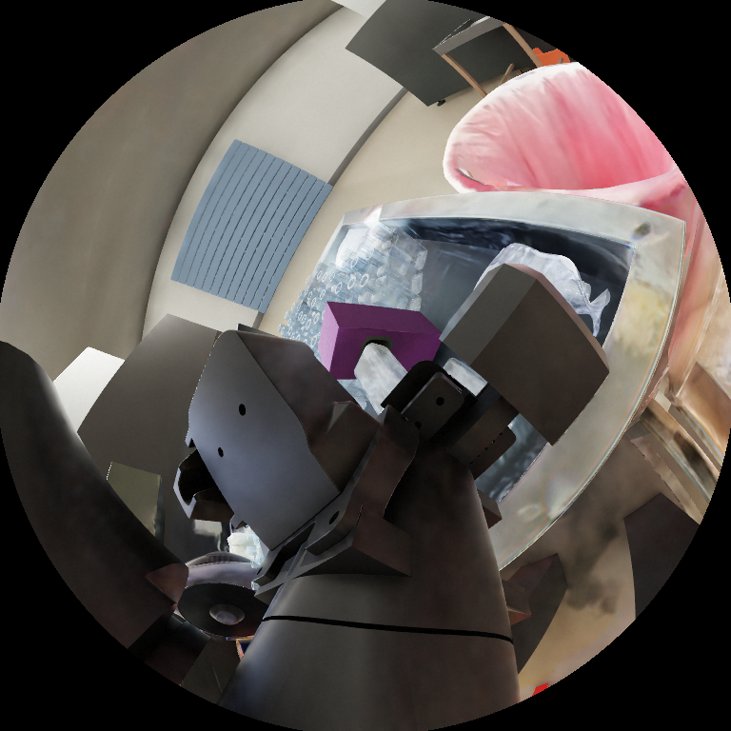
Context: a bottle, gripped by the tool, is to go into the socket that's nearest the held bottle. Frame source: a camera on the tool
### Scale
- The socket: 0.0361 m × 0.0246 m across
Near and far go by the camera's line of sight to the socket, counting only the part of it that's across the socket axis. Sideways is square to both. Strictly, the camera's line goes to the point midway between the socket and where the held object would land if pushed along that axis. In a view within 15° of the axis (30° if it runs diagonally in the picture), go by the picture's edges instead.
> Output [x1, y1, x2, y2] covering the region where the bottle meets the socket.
[310, 330, 410, 430]
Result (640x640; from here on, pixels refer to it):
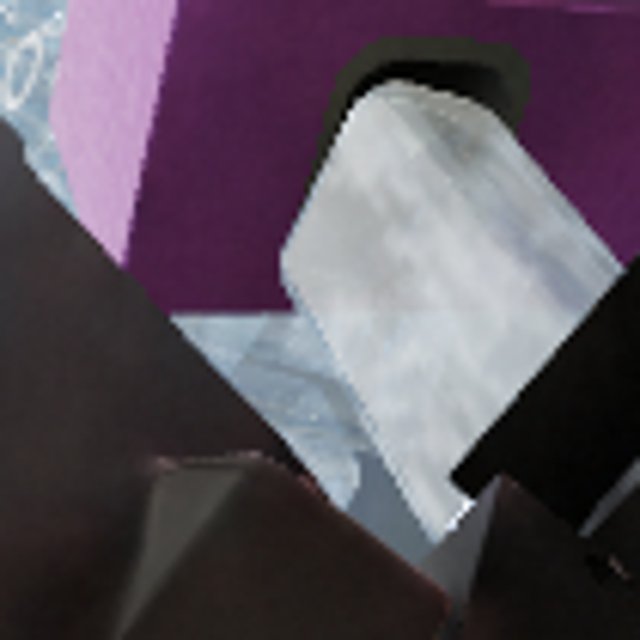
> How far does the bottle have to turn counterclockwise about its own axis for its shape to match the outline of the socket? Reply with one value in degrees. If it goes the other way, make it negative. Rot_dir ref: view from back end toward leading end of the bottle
13
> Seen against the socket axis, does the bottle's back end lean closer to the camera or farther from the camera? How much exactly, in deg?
closer, 2°
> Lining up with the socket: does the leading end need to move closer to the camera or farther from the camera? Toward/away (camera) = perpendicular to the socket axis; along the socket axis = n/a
farther
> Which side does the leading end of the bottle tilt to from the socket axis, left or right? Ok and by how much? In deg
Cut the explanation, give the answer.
left, 4°
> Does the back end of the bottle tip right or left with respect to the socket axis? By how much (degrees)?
right, 4°
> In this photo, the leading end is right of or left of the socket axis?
left
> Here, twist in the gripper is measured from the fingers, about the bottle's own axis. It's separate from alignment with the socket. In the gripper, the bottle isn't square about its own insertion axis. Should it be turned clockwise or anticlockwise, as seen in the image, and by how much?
clockwise, 14°
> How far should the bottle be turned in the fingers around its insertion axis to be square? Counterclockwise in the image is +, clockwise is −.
-14°
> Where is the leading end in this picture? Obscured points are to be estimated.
(381, 191)
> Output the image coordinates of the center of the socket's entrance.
(408, 171)
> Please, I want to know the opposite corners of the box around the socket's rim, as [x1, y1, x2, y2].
[307, 60, 511, 273]
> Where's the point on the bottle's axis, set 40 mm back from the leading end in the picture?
(506, 369)
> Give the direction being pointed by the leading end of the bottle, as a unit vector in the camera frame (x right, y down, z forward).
[-0.36, -0.55, 0.75]
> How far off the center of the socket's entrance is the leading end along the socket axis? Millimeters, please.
3 mm
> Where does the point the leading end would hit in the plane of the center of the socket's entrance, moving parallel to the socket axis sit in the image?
(374, 178)
